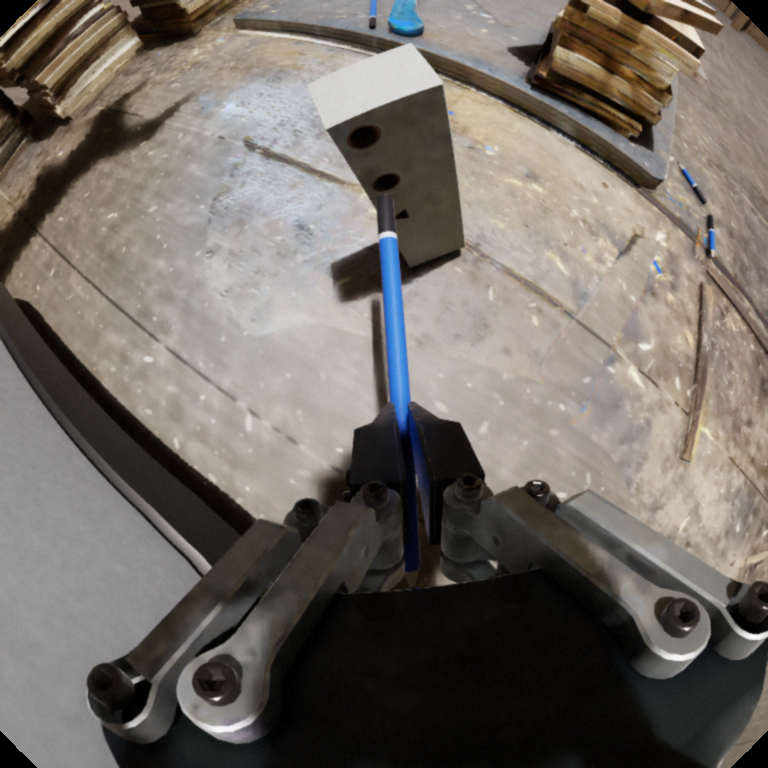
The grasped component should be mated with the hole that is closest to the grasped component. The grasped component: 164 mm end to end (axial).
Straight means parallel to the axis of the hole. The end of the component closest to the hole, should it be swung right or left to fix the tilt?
It should be swung left.

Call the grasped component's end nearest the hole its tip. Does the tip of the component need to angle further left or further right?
Further left

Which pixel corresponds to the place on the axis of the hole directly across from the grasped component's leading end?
(390, 192)

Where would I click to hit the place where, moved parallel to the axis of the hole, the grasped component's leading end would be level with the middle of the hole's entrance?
(380, 187)

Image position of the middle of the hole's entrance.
(386, 182)

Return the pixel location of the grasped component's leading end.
(384, 196)

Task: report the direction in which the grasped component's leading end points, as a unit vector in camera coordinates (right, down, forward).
[-0.07, -0.99, 0.09]
